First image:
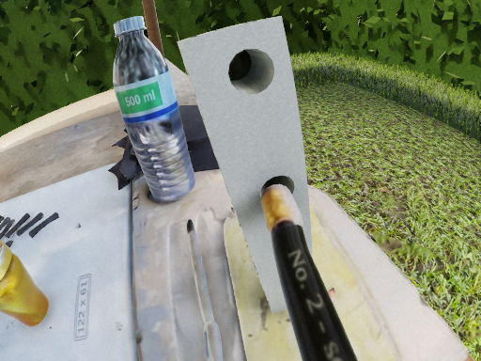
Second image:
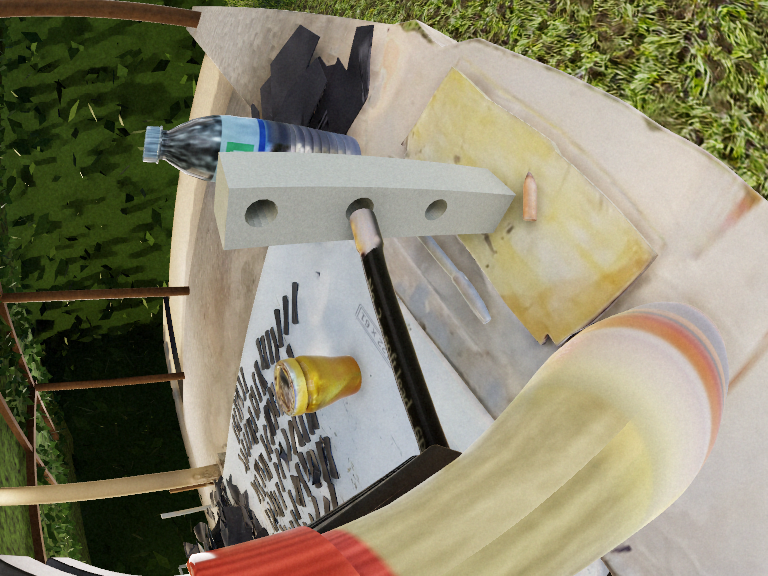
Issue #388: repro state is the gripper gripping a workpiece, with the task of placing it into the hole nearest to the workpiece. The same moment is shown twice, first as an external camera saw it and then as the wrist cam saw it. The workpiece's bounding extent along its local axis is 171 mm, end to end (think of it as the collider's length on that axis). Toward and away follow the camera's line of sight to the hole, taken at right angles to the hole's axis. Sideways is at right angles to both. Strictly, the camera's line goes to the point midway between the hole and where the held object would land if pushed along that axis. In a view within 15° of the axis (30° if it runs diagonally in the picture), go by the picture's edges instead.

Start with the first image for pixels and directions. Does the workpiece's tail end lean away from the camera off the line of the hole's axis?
No

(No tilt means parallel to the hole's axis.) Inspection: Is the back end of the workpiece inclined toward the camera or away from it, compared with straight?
The back end is inclined 12° toward the camera.

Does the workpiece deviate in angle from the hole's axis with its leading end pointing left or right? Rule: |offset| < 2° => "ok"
Right

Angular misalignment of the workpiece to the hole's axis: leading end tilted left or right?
Right

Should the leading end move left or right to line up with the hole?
Right

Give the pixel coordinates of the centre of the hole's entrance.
(277, 191)

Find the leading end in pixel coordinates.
(275, 197)

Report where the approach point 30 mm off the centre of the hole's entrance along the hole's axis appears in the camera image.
(312, 247)

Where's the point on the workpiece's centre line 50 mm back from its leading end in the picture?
(320, 306)

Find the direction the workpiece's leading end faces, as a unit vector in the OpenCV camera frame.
[-0.08, -0.42, 0.91]

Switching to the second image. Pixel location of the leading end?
(362, 216)

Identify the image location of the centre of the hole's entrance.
(359, 210)

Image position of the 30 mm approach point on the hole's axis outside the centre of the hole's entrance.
(390, 253)

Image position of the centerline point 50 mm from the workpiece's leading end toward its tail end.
(391, 308)

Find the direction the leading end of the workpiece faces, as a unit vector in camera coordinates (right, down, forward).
[-0.25, -0.80, 0.55]

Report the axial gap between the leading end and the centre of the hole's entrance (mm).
2 mm

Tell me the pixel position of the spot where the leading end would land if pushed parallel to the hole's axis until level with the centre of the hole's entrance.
(359, 213)

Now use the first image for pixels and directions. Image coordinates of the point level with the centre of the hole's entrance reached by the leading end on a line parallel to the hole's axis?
(273, 194)
